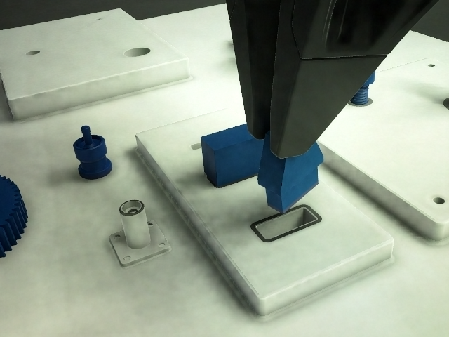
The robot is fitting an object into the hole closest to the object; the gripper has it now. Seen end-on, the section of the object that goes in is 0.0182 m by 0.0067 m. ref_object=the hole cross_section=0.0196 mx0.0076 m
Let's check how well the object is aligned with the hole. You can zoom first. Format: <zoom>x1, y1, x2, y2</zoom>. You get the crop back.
<zoom>190, 110, 340, 260</zoom>
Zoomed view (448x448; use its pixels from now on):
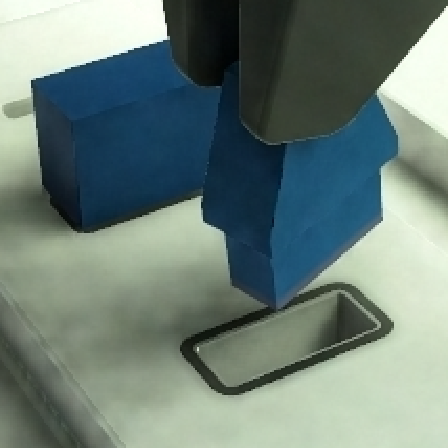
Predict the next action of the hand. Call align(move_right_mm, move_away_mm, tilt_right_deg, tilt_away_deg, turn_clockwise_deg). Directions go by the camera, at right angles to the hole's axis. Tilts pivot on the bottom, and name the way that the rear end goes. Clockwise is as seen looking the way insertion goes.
align(-2.3, -3.9, 4, 7, 16)
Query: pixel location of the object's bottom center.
(308, 252)
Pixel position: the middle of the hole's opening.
(287, 336)
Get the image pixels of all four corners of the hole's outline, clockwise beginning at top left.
(194, 346), (340, 290), (379, 325), (229, 385)
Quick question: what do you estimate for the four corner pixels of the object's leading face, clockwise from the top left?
(230, 285), (336, 197), (383, 219), (277, 311)
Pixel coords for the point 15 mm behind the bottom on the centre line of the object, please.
(298, 146)
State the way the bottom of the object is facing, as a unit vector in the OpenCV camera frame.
[0.16, 0.77, 0.62]
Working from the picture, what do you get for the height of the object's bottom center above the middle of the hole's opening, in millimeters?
8.8 mm
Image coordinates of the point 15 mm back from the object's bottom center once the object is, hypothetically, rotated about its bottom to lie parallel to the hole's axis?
(309, 136)
